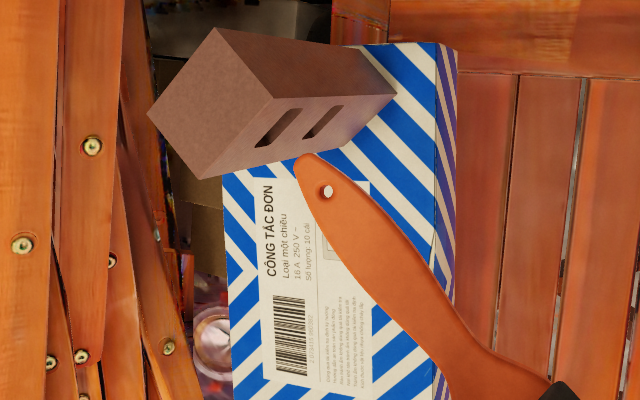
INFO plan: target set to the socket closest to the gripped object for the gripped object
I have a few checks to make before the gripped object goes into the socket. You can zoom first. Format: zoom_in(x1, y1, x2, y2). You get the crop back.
zoom_in(240, 80, 490, 330)
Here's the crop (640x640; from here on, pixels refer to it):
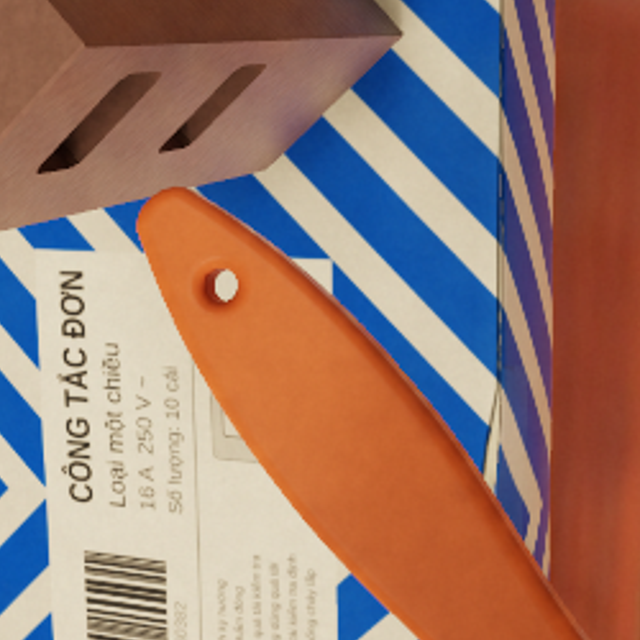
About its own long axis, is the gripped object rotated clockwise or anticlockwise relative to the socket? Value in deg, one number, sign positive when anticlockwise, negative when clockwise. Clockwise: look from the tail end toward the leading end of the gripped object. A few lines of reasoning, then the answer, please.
Across its leading end, its midline runs from [134, 216] to [177, 179]
Matched to the socket, that would run from [137, 216] to [174, 179]
So it's rolled about 15° clockwise
=> -15
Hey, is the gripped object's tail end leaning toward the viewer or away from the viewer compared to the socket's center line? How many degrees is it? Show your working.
If it were straight, the gripped object would be seen about 77° from end-on
It's seen about 77° from end-on
Its tail end leans 77 - 77 = 0°
=> 0°
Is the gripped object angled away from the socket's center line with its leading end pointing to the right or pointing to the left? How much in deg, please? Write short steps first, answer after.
Leading end at [155, 198]
50 mm back along its center line: [390, 490]
If it were straight, that would be at [395, 486]
The difference has a component of 5.9 px to the left
At about 7.67 px/mm, that's 5.9 / 7.67 = 0.8 mm
Its tail end leans asin(0.8 / 50) = 1° that way, so its leading end points to the right
=> 1° right
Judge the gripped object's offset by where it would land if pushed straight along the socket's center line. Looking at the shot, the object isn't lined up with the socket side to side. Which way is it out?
Left
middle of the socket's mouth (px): [99, 122]
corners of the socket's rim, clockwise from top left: [125, 73], [167, 70], [76, 167], [30, 175]
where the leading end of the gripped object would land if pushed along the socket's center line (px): [93, 123]
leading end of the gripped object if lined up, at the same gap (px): [161, 197]
